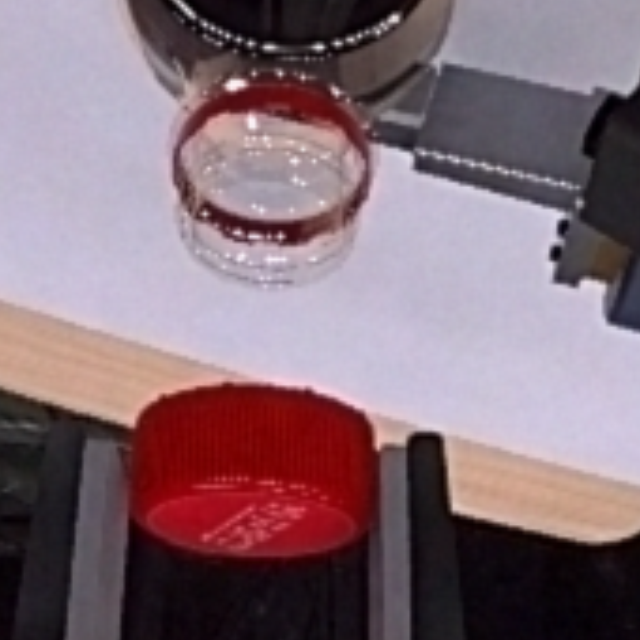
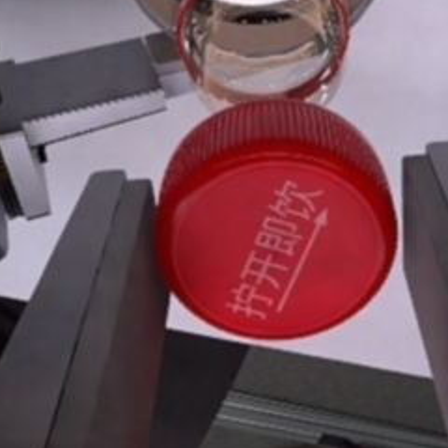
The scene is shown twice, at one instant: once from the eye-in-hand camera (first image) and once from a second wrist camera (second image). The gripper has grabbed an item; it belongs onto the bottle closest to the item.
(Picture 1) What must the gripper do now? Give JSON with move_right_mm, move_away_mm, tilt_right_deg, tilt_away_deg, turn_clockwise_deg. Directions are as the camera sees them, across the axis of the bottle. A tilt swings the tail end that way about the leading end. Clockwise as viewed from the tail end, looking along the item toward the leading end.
{"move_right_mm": -0.2, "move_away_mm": 0.5, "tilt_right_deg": -1, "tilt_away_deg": -8, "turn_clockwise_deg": 0}
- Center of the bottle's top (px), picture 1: [267, 236]
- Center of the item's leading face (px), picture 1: [255, 430]
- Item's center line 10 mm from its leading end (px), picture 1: [252, 507]
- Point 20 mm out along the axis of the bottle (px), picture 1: [259, 351]
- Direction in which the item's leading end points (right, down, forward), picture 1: [0.02, -0.83, 0.56]
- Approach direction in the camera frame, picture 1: [0.03, -0.74, 0.67]
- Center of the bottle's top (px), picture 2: [266, 72]
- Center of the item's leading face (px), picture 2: [274, 199]
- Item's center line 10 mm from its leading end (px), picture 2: [276, 241]
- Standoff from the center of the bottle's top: 32.3 mm
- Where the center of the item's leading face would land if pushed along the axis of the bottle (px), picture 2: [265, 74]
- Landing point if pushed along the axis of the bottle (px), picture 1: [268, 234]

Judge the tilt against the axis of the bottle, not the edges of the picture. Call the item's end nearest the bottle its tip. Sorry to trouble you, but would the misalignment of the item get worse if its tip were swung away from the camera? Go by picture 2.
Yes

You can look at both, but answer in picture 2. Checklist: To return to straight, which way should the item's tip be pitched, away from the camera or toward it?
The tip should be pitched 8° toward the camera.
